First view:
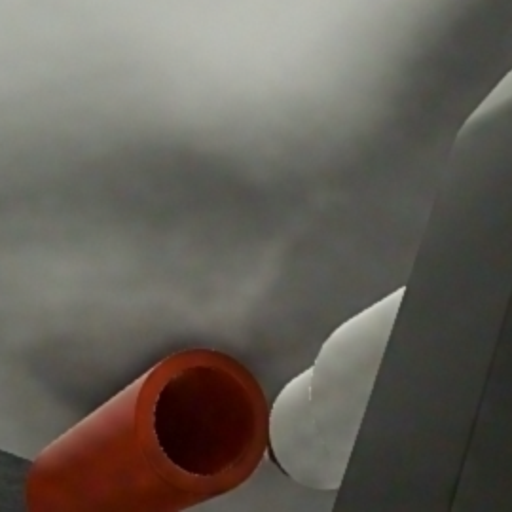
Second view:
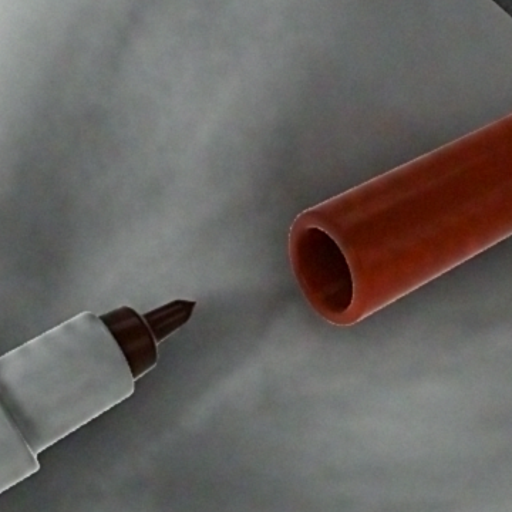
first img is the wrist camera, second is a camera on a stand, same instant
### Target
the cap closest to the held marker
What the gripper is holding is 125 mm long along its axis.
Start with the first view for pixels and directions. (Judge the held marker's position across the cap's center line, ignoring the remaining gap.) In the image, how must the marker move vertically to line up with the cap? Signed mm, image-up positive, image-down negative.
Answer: +6.5 mm
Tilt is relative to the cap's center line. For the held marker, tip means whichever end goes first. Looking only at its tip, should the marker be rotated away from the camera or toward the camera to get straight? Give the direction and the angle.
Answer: Toward the camera, 6.8°
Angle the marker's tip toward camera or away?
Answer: toward
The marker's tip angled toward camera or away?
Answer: away
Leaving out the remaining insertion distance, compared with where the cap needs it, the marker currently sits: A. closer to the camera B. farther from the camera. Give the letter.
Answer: A
